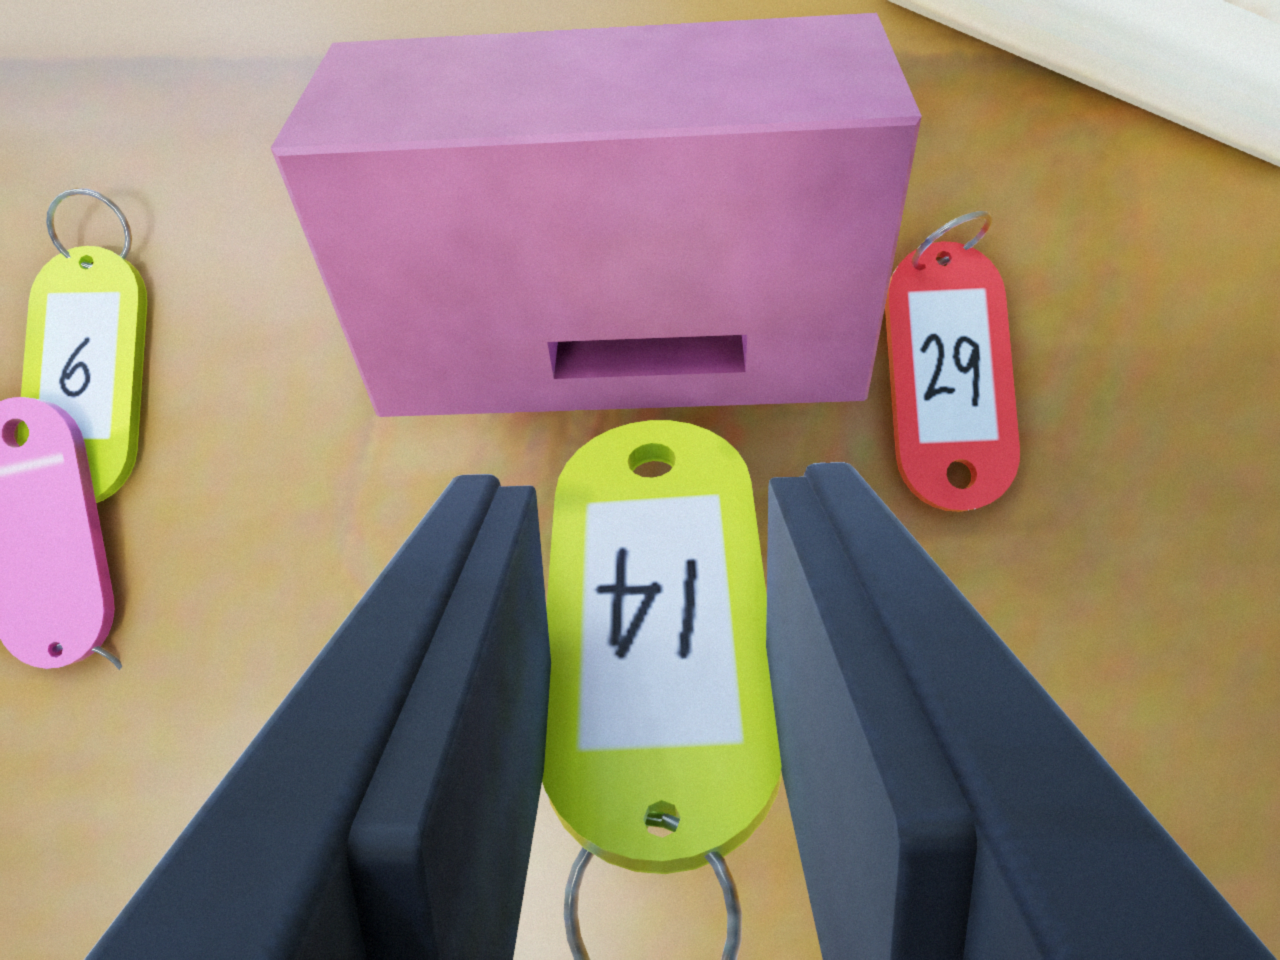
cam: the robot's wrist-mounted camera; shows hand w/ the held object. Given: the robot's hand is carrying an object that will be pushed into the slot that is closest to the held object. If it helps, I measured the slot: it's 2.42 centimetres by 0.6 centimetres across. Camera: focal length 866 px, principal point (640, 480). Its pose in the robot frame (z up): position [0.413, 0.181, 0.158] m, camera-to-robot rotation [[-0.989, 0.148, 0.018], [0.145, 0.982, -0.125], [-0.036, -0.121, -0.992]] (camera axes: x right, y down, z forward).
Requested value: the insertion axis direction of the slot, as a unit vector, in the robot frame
[-0.11, -0.82, -0.57]
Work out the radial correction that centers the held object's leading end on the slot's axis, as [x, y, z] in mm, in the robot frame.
[0.3, -1.1, 1.6]
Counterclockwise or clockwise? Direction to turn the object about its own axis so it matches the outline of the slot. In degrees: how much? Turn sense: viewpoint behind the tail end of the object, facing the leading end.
1.7 degrees clockwise
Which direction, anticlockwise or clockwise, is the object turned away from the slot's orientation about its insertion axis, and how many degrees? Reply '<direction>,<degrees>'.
anticlockwise,1.7
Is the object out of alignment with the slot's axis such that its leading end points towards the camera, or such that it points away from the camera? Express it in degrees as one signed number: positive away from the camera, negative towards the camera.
1.9
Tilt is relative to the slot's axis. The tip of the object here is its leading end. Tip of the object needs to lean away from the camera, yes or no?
No
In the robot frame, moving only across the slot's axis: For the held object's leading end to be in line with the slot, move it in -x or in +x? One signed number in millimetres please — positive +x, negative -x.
0
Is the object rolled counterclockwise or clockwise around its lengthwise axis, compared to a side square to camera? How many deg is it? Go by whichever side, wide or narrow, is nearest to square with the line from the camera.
3.2 degrees counterclockwise
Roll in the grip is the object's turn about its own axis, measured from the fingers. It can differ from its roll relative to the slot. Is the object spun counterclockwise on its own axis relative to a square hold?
Yes
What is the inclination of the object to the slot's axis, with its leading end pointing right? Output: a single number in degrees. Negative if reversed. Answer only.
-1.2
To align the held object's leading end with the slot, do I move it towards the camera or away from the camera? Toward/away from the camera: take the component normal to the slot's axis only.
Towards
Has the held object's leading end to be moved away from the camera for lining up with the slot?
No
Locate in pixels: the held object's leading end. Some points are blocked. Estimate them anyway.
(651, 429)
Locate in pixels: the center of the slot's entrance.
(647, 357)
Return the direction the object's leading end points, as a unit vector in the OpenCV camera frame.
[-0.01, -0.73, 0.69]
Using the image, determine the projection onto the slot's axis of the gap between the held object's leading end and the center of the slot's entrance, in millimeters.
11
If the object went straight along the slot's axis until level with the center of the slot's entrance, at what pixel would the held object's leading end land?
(651, 369)
